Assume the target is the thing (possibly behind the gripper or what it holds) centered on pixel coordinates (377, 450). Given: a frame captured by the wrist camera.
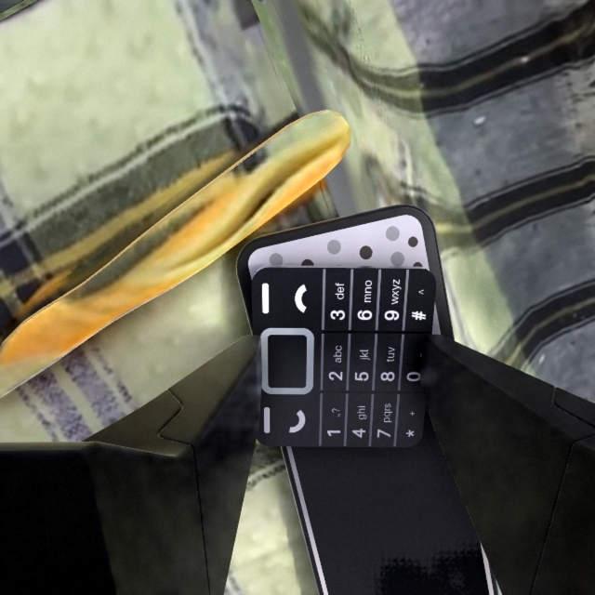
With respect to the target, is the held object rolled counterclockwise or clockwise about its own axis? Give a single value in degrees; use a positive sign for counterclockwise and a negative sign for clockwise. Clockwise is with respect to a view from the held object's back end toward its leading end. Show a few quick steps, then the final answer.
Across its leading end, its midline runs from (254, 357) to (426, 358)
Matched to the target, that would run from (256, 375) to (425, 339)
So it's rolled about 14° clockwise
=> -14
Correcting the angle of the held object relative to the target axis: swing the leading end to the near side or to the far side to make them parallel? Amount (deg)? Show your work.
Leading end at (340, 358)
10 mm back along its center line: (344, 375)
If it were straight, that would be at (343, 372)
The difference has a component of 3.4 px to the far side
At about 4.27 px/mm, that's 3.4 / 4.27 = 0.8 mm
Its back end leans asin(0.8 / 10) = 5° that way, so its leading end points to the near side
=> far side, 5°
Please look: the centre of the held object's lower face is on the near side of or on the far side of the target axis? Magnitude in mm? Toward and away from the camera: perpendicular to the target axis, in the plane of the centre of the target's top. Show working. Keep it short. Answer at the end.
Leading end at (340, 358), target at (377, 450)
Gap along the axis ≈ 2.9 mm
Pushed straight on, it lands at (339, 354)
Its miss has a component of 102.5 px to the near side
Scale that way ≈ 3.67 px/mm
Offset = 102.5 / 3.67 = 27.9 mm
=> near side, 27.9 mm
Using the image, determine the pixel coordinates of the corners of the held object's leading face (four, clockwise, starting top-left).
(252, 264), (434, 266), (418, 441), (255, 440)
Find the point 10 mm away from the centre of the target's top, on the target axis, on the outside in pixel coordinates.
(383, 472)
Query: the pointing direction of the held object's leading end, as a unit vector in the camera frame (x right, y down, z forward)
[0.00, -0.27, 0.96]
